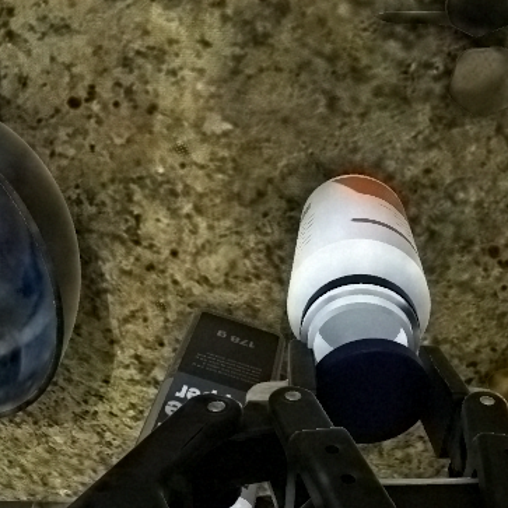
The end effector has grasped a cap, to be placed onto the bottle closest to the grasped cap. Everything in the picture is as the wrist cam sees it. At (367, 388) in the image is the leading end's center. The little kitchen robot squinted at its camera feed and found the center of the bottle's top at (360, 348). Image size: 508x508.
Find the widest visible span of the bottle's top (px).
107

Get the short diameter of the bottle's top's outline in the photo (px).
87

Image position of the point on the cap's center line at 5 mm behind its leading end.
(369, 398)

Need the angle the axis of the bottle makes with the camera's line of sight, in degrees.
36

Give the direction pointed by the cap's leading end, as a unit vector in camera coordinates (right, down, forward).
[0.03, -0.59, 0.80]

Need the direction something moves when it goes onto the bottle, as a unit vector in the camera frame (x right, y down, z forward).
[0.13, -0.61, 0.78]

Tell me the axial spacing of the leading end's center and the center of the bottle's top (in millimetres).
3.6

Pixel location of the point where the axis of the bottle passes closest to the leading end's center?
(361, 355)

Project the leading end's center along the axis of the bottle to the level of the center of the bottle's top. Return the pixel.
(367, 380)

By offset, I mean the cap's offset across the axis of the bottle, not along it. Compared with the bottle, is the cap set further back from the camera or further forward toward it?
Further back

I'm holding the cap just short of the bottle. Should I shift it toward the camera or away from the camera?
I should shift it toward the camera.

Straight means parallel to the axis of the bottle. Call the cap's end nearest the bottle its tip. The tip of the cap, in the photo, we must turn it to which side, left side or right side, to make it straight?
right

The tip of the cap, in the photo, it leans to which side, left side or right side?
left

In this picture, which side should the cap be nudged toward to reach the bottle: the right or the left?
It should be nudged toward the left.

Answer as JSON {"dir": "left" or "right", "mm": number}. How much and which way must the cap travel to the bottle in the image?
{"dir": "left", "mm": 1.7}
